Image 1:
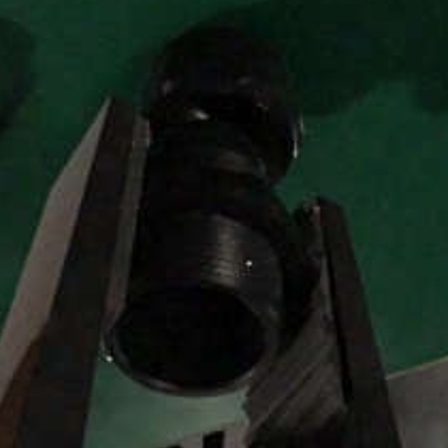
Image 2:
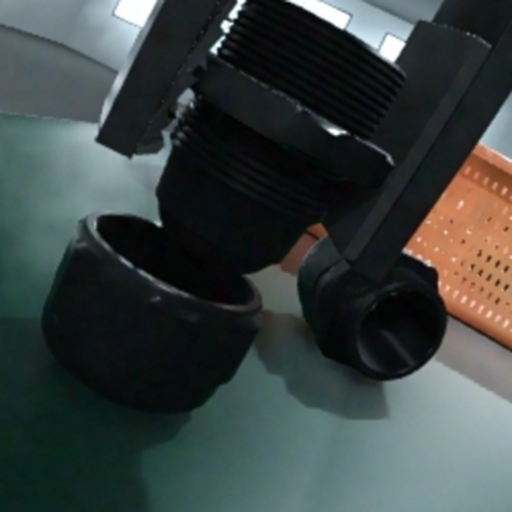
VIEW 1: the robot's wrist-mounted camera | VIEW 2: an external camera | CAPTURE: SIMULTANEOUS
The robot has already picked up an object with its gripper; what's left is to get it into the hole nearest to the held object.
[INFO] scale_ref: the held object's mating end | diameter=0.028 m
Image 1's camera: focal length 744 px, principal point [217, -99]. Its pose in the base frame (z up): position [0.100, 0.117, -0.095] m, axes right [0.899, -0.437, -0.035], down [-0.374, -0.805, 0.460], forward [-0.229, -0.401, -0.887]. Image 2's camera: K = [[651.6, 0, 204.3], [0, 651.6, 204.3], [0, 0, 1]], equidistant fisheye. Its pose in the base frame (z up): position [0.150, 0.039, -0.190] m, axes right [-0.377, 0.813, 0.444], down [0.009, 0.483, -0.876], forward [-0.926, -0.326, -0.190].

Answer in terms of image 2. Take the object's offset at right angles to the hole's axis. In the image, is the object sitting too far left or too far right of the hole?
Right

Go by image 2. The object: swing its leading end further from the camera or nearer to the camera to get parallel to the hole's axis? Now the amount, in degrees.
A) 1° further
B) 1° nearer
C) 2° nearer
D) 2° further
C

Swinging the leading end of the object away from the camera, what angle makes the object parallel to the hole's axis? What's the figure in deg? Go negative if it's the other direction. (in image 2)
-2

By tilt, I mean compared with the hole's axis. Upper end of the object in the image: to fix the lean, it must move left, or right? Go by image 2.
left
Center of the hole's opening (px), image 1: [216, 147]
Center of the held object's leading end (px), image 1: [204, 154]
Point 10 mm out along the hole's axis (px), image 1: [215, 181]
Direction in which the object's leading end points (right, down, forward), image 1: [0.03, -0.41, 0.91]
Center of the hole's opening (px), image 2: [175, 257]
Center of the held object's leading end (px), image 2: [207, 244]
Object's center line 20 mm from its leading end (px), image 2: [260, 153]
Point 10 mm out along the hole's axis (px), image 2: [199, 211]
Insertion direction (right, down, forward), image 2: [-0.44, 0.88, 0.19]
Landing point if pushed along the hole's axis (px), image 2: [195, 268]
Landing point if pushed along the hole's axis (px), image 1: [205, 137]
